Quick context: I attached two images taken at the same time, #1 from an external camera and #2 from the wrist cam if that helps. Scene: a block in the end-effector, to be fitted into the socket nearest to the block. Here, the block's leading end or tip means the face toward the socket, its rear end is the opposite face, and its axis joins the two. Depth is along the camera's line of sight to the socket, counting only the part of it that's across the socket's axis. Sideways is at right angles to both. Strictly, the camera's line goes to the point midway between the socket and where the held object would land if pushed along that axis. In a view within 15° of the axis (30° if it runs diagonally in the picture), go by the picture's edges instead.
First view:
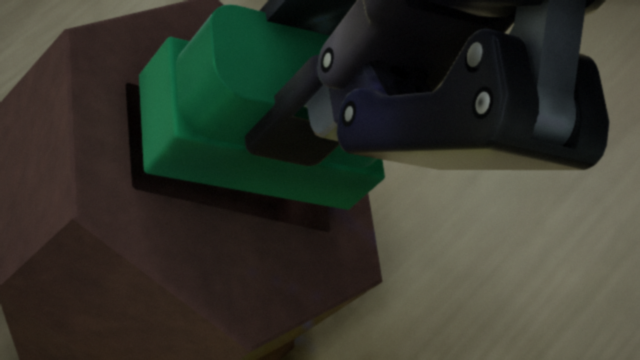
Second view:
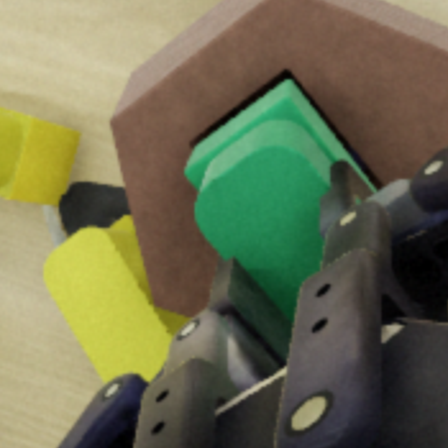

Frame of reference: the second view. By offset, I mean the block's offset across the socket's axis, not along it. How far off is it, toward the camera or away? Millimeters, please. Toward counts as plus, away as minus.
+0.7 mm
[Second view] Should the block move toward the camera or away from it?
away
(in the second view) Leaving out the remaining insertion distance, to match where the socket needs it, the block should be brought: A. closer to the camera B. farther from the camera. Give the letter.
B
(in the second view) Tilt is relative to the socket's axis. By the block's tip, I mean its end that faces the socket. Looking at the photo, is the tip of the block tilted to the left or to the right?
To the right.
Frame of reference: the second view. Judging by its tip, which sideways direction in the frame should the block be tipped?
Left
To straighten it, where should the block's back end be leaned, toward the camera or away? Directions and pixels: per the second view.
It should be leaned away from the camera.
